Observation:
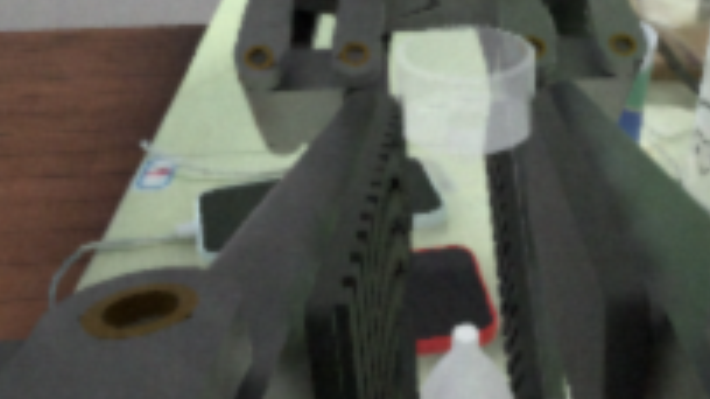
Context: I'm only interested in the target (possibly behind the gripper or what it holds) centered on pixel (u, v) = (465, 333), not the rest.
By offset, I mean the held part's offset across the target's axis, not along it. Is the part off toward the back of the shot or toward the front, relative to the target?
Toward the front
